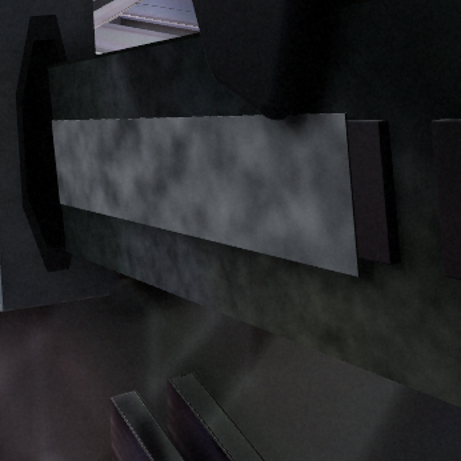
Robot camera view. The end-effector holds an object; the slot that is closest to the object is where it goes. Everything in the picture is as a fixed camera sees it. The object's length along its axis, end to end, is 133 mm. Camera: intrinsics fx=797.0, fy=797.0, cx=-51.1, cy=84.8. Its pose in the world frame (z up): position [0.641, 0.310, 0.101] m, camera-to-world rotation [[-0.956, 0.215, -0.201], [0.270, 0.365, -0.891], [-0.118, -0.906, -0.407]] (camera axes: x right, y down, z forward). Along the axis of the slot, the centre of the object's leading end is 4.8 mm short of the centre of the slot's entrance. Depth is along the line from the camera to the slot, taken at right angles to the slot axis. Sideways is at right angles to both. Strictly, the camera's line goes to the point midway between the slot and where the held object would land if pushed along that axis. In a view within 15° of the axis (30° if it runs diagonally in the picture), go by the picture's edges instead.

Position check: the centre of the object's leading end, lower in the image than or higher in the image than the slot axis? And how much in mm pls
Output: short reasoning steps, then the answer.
Leading end at [60, 157], slot at [49, 145]
Gap along the axis ≈ 4.8 mm
Pushed straight in, it lands at [51, 153]
Its miss has a component of 7.1 px down in the image
Scale that way ≈ 5.72 px/mm
Offset = 7.1 / 5.72 = 1.2 mm
Final answer: lower, 1.2 mm
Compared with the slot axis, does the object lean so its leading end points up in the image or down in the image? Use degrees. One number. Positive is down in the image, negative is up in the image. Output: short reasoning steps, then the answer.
Leading end at [60, 157]
50 mm back along its center line: [232, 174]
If it were straight, that would be at [225, 230]
The difference has a component of 54.2 px up in the image
At about 9.25 px/mm, that's 54.2 / 9.25 = 5.9 mm
Its back end leans asin(5.9 / 50) = 7° that way, so its leading end points down in the image
Final answer: +7
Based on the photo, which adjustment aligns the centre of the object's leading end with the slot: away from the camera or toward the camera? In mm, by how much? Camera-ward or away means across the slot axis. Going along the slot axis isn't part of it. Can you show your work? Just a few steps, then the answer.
Leading end at [60, 157], slot at [49, 145]
Gap along the axis ≈ 4.8 mm
Pushed straight in, it lands at [51, 153]
Its miss has a component of 4.9 px away from the camera
Scale that way ≈ 5.38 px/mm
Offset = 4.9 / 5.38 = 0.9 mm
Final answer: toward, 0.9 mm
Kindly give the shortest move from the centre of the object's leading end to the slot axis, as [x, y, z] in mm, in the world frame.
[0.0, -0.5, 1.5]
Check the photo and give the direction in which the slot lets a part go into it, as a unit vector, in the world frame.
[0.00, -0.95, -0.31]
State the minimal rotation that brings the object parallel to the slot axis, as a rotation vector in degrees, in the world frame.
[-7, 1, -2]
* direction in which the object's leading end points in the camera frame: [-0.24, 0.05, 0.97]
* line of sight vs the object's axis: 22°
